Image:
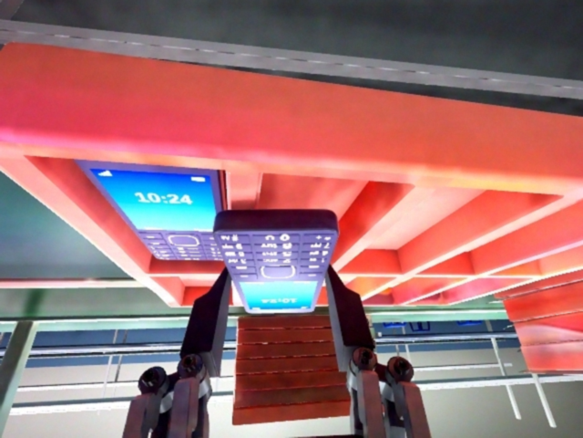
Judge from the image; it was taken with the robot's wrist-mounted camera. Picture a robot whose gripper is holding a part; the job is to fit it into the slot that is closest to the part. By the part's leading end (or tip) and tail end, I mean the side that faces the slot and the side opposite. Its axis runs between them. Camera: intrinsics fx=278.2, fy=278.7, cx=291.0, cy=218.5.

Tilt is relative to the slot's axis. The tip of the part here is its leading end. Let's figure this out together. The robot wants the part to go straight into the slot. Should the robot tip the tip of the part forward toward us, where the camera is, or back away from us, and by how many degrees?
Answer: Forward toward us, 7 degrees.

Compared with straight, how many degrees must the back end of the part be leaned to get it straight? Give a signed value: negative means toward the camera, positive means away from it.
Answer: +7°

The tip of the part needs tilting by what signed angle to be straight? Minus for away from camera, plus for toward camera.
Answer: +7°

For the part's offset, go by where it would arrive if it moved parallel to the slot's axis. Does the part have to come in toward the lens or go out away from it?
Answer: in

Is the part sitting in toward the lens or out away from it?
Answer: out

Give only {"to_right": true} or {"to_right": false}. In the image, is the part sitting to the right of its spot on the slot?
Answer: {"to_right": false}

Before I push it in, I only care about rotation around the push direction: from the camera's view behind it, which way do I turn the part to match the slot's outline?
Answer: Clockwise
